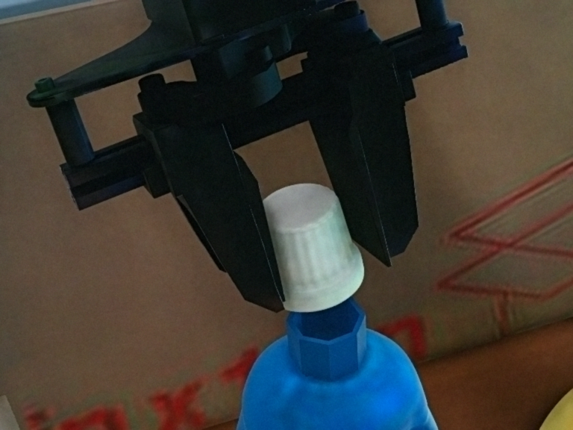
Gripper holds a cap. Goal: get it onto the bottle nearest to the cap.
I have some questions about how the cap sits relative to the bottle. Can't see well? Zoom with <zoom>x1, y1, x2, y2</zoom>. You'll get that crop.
<zoom>190, 180, 410, 400</zoom>
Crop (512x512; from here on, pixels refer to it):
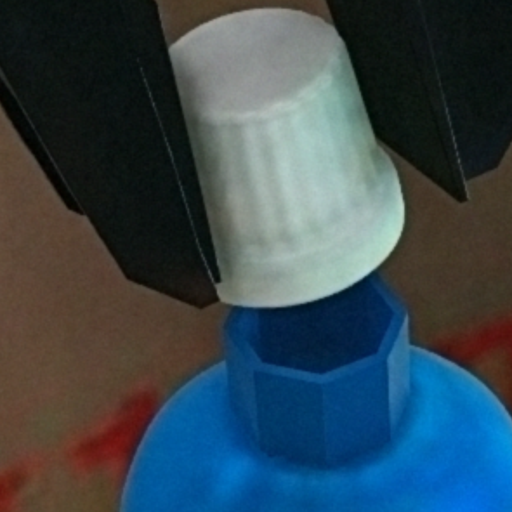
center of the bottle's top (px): [315, 319]
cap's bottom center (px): [289, 235]
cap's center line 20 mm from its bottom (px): [253, 88]
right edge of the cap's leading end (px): [405, 215]
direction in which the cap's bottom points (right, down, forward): [0.20, 0.81, 0.55]
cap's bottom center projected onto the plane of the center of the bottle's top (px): [294, 308]
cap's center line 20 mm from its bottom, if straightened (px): [279, 90]
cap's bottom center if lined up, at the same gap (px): [311, 246]
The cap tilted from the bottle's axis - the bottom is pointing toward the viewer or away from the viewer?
toward
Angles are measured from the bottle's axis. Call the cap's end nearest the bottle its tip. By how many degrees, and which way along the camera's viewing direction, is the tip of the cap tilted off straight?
3° toward the camera
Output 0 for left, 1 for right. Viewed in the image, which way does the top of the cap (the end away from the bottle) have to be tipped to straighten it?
1
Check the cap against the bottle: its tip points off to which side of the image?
Right
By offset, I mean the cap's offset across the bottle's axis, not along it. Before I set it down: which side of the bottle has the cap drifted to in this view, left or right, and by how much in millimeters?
Left, 2.3 millimeters
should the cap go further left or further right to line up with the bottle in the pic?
further right
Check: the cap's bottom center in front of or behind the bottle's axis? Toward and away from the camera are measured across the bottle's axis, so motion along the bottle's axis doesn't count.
behind
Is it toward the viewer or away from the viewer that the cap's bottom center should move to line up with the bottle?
toward
